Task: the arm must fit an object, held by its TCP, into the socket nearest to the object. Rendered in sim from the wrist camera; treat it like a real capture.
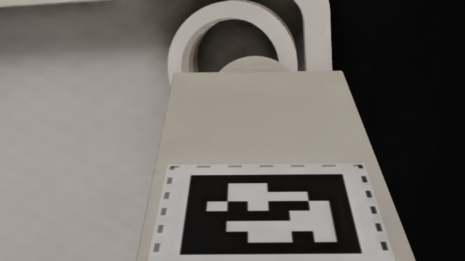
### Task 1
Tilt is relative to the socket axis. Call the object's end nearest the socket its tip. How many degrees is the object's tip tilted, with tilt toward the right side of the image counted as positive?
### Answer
-4°

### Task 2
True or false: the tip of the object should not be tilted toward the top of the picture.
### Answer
True

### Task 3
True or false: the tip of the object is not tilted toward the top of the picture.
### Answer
False

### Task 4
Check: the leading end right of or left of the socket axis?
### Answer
right

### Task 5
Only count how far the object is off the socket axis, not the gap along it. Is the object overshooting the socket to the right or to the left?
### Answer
right

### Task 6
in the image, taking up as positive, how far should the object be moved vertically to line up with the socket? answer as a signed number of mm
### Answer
+4 mm

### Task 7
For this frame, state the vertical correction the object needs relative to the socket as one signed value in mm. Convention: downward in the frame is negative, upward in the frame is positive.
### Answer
+4 mm

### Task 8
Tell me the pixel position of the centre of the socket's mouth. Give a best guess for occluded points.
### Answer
(230, 67)

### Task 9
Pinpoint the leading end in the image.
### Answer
(254, 99)

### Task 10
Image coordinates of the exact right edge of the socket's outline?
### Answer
(279, 68)

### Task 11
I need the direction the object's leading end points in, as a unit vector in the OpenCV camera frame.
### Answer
[-0.02, -0.46, 0.89]

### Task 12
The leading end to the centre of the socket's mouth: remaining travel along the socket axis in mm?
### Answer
Can't tell exactly from nearly end-on: roughly 24 to 46 mm. A side view would settle it.

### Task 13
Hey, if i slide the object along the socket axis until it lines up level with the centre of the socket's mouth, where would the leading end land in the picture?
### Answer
(260, 83)

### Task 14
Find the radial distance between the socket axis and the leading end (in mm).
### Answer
8
